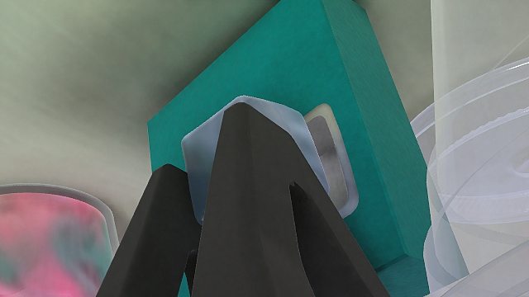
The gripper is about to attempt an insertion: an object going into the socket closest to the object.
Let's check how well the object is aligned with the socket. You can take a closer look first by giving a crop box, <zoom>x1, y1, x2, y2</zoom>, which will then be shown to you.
<zoom>160, 77, 380, 297</zoom>
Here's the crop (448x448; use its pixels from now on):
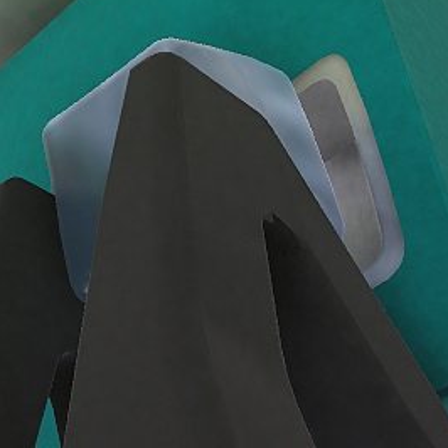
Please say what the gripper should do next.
Swing the object's rear end 5° toward the top of the picture and 8° to the far side, pivoting on its leading end. Turn it 3° counterclockwise, as seen from its rear end. Then guide it straight in.
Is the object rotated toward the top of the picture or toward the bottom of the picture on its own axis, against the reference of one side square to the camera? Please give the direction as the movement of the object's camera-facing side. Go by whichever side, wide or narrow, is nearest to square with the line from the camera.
up
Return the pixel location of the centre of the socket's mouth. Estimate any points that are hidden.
[277, 213]
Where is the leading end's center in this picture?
[253, 197]
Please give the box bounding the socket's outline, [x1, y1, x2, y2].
[183, 68, 390, 360]
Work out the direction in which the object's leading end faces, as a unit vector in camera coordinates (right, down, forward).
[0.65, 0.17, 0.74]
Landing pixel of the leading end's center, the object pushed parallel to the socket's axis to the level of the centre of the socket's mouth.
[279, 207]
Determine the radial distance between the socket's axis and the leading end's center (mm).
0.6 mm
